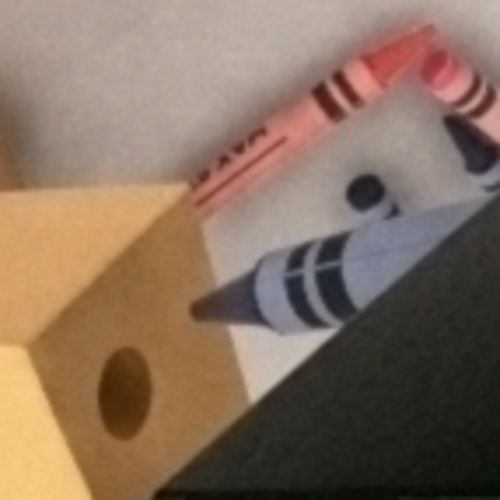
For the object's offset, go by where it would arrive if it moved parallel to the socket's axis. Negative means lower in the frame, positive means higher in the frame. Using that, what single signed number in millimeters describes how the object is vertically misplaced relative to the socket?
+9 mm
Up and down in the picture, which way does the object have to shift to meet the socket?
Down
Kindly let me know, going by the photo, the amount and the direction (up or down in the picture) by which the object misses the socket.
Up, 9 mm
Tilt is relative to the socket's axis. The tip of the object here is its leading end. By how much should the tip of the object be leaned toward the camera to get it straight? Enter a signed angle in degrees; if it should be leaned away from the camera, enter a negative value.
22°
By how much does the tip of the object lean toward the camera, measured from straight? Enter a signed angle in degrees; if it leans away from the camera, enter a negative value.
-22°
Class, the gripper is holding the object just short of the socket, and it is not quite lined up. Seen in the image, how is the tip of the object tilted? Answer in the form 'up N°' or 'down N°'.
down 8°
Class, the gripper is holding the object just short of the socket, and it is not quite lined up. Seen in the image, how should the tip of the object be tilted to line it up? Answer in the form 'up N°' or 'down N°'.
up 8°
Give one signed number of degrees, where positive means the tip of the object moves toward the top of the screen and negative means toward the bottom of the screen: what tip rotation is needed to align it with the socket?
8
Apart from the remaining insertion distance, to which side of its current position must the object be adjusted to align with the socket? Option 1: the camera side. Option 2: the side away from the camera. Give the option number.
1
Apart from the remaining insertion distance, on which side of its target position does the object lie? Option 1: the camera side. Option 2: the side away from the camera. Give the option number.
2
